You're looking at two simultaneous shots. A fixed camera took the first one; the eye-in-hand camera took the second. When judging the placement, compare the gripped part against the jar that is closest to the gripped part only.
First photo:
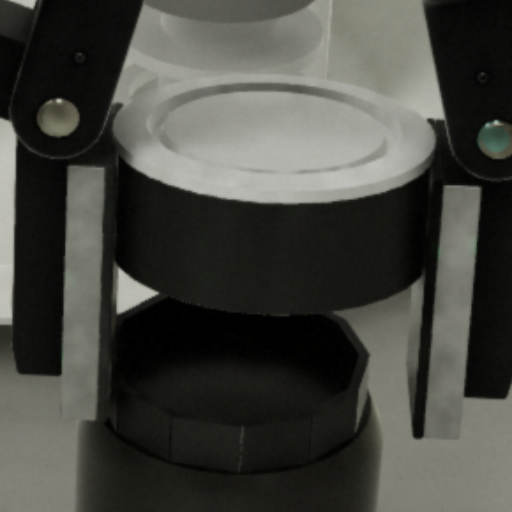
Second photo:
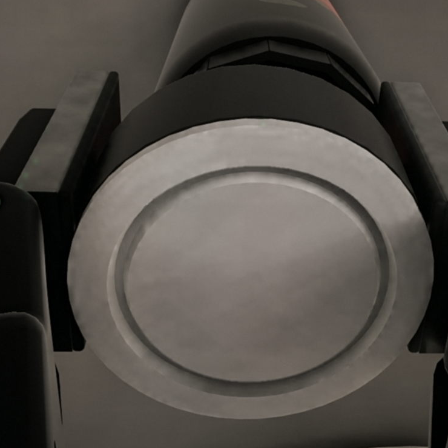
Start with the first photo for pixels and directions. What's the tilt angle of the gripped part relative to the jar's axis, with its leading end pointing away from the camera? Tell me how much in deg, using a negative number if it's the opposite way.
-6
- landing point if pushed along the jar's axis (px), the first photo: x=261, y=354
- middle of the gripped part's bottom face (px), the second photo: x=251, y=211
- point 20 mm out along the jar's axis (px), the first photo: x=242, y=220
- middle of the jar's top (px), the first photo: x=234, y=352
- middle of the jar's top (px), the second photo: x=273, y=166
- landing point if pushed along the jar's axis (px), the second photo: x=249, y=165

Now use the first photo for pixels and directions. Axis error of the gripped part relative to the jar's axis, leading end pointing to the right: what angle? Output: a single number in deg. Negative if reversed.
1
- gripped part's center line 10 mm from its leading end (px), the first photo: x=271, y=177
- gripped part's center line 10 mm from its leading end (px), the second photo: x=252, y=255
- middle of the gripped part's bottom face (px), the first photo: x=268, y=249
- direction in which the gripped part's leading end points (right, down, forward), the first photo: [-0.03, 0.93, 0.38]
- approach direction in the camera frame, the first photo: [-0.04, 0.88, 0.48]

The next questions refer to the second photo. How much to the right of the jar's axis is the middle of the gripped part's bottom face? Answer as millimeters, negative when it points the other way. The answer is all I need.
-3.5

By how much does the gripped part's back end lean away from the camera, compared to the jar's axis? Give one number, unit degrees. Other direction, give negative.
6
